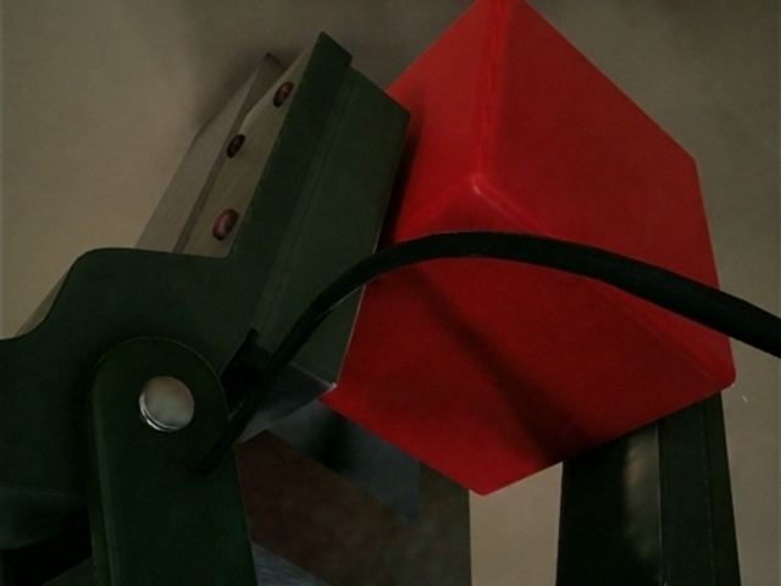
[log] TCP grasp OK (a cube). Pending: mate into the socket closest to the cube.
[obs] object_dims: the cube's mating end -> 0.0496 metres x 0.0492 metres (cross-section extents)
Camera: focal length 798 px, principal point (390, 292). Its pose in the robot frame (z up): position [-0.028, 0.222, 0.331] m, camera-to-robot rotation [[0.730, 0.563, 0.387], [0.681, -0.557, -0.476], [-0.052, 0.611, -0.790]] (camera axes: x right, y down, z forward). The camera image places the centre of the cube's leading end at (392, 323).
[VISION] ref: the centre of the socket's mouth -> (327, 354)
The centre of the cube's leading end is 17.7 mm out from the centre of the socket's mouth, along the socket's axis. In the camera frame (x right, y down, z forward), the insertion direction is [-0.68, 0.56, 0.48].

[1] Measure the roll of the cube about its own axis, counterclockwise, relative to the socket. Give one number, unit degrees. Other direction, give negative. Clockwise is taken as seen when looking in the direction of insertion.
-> 2

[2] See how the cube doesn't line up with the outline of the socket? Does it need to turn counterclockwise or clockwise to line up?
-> clockwise

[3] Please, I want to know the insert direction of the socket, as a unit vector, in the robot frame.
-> [0.00, -1.00, 0.00]

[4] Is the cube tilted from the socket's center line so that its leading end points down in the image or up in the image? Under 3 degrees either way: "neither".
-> neither

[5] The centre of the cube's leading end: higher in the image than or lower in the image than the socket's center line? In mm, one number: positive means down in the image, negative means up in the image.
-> 3.1

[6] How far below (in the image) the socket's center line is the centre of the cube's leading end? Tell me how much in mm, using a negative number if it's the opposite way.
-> 3.1

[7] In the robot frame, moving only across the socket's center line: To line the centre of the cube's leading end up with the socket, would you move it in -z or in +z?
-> -z

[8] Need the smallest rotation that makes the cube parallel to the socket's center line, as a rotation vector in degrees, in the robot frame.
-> [-10, 0, -3]

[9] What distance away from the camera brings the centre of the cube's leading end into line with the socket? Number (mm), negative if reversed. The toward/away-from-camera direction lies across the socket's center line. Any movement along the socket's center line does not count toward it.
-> 3.4

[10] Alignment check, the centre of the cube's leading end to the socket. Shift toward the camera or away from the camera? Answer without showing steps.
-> away

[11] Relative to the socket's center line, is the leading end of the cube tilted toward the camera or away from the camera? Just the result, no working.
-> away

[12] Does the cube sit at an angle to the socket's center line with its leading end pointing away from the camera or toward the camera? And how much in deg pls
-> away, 10 degrees
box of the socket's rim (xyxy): [183, 204, 424, 524]
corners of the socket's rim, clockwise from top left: (248, 204), (424, 338), (417, 524), (183, 376)
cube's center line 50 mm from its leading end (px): (613, 163)
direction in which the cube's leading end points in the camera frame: [-0.62, 0.47, 0.62]
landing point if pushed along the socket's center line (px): (329, 373)
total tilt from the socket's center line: 10 degrees
